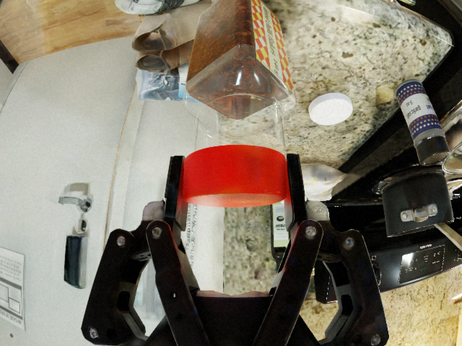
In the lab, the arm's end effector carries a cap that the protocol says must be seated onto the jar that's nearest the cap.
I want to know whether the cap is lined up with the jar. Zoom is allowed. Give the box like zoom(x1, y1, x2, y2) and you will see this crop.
zoom(110, 90, 310, 290)
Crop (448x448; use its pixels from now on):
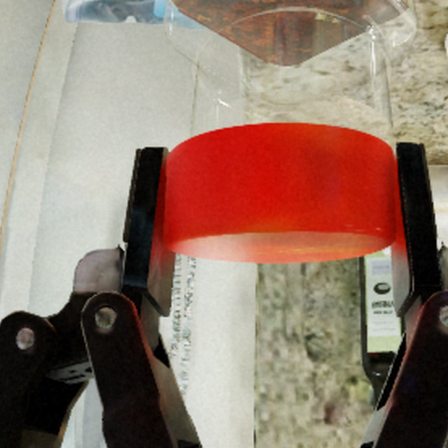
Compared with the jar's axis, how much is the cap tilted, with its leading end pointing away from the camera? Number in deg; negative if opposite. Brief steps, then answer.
Leading end at [280, 162]
20 mm back along its center line: [281, 241]
If it were straight, that would be at [280, 240]
The difference has a component of 2.3 px farther from the camera
At about 1.09 px/mm, that's 2.3 / 1.09 = 2.1 mm
Its tail end leans asin(2.1 / 20) = 6° that way, so its leading end points closer to the camera
=> -6
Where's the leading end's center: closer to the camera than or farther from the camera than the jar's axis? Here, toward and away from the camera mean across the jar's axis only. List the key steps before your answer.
Leading end at [280, 162], jar at [291, 145]
Gap along the axis ≈ 3.5 mm
Pushed straight on, it lands at [280, 149]
Its miss has a component of 3.8 px farther from the camera
Scale that way ≈ 1.72 px/mm
Offset = 3.8 / 1.72 = 2.2 mm
=> farther
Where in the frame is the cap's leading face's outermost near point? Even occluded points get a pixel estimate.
[278, 118]
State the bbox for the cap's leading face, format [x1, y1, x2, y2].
[167, 120, 393, 190]
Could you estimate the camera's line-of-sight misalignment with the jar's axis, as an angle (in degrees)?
64°
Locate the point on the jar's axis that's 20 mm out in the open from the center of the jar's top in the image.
[292, 223]
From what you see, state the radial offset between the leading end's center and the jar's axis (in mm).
3.6 mm
